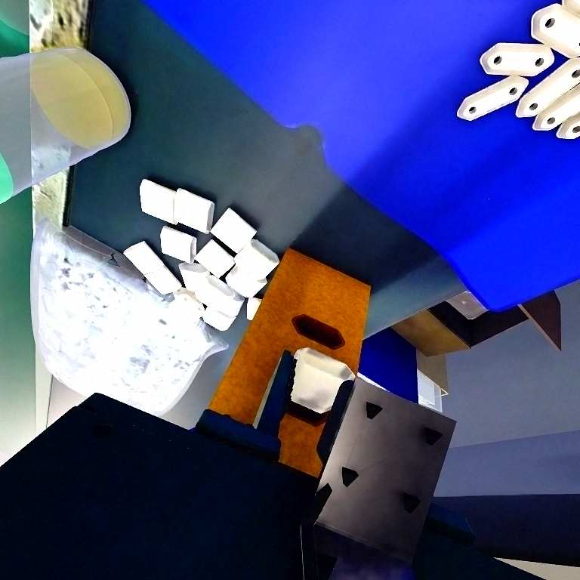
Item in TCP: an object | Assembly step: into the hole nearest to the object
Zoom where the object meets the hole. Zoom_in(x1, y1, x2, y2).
zoom_in(250, 340, 370, 460)
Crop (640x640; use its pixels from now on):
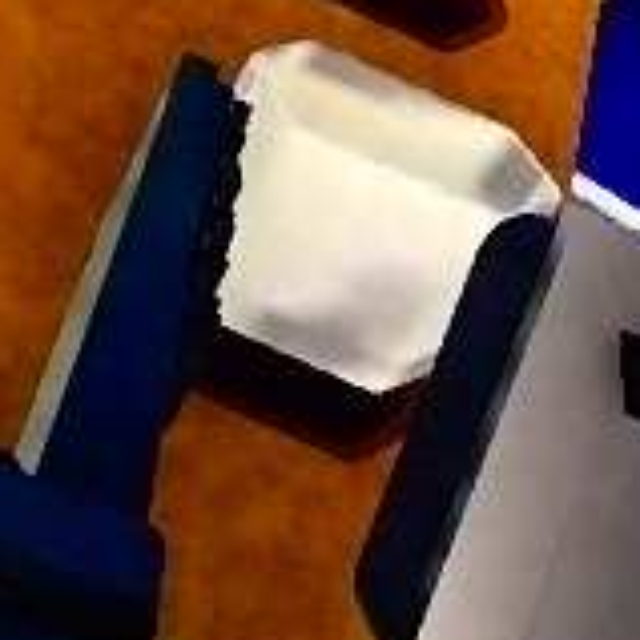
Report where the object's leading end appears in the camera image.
[287, 305]
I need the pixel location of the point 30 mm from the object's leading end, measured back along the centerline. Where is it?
[400, 135]
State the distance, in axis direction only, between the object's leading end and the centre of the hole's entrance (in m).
0.0097 m
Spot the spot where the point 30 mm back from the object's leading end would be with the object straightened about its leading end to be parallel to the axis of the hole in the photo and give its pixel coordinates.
[392, 197]
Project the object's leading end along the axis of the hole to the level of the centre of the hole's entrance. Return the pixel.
[258, 335]
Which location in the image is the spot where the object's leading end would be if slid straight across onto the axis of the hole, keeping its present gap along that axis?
[287, 302]
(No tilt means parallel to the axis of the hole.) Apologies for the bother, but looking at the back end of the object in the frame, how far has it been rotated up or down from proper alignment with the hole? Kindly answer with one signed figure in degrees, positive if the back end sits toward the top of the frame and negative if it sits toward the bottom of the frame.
+14.7°
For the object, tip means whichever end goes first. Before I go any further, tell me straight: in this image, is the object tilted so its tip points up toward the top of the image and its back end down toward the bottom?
No
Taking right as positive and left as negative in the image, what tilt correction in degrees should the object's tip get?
3.7°
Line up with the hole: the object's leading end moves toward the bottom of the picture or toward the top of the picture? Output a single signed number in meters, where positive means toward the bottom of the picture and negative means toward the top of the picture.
-0.0004
